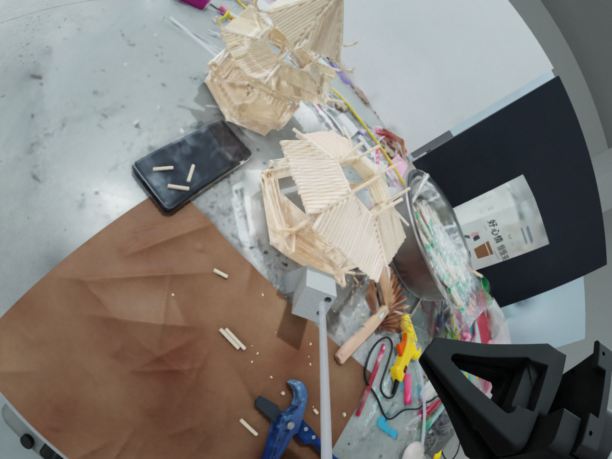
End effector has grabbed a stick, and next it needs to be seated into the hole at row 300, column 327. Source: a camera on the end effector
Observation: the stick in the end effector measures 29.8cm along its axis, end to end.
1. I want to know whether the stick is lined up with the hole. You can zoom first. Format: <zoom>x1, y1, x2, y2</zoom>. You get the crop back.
<zoom>260, 270, 360, 370</zoom>
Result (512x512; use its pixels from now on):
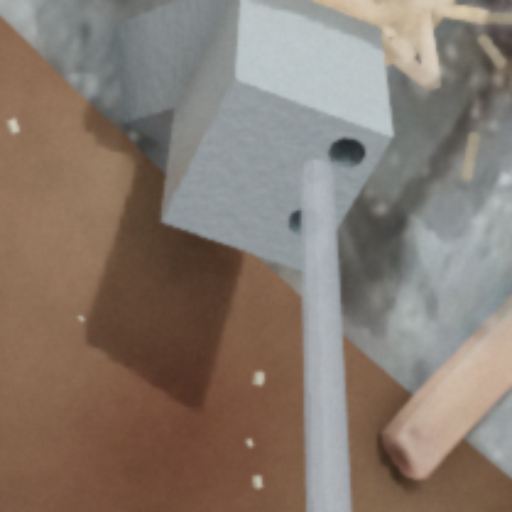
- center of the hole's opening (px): (346, 153)
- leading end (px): (316, 171)
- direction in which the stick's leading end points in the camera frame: [0.03, -0.35, 0.94]
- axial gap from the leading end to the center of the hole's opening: 2 mm
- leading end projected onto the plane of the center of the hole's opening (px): (316, 167)
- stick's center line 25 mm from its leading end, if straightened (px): (318, 246)

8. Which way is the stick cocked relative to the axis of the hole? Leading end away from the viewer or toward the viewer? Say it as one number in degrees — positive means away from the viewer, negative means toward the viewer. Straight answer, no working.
0

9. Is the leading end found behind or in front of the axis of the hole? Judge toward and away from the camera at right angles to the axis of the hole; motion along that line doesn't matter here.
behind

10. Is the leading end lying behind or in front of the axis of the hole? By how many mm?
3 mm behind

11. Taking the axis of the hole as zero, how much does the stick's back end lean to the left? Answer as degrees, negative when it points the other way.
0

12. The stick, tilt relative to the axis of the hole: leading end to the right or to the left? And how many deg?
0°
